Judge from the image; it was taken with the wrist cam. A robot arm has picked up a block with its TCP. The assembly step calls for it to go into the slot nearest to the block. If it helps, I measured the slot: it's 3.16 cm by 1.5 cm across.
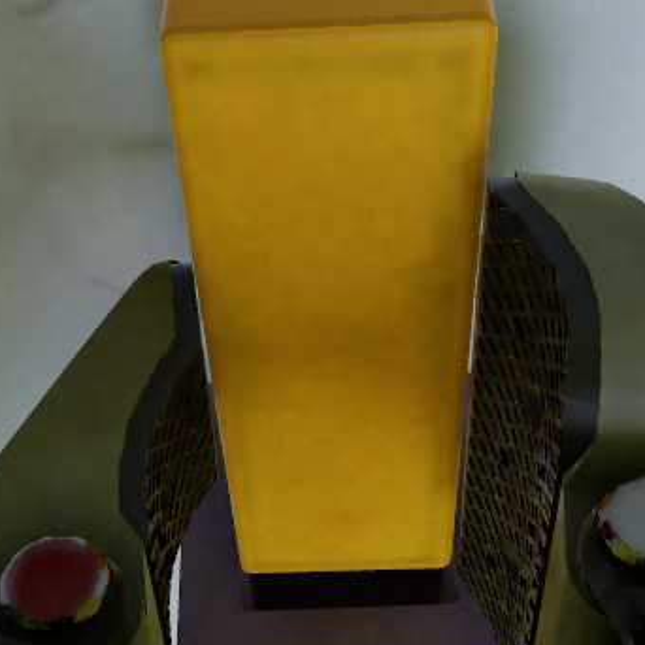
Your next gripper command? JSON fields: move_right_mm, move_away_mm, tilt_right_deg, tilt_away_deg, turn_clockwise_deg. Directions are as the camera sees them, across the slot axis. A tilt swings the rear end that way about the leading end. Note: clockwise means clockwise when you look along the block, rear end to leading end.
{"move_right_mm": 0.4, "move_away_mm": 0.0, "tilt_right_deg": 1, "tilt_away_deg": -3, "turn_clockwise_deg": -1}
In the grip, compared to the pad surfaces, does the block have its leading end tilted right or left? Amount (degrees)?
0°
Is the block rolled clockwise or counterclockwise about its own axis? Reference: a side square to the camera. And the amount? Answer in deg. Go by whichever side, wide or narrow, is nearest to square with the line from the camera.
0°
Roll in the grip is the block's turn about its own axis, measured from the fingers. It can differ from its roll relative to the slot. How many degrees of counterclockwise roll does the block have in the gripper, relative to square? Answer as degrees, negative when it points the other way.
0
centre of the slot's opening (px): (347,559)
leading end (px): (344,534)
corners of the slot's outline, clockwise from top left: (241,518), (449,510), (460,603), (240,611)
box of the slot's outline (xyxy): [240, 510, 460, 611]
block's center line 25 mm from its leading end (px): (340,428)
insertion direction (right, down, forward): [0.04, 0.66, 0.75]
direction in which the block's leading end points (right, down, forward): [0.05, 0.70, 0.71]
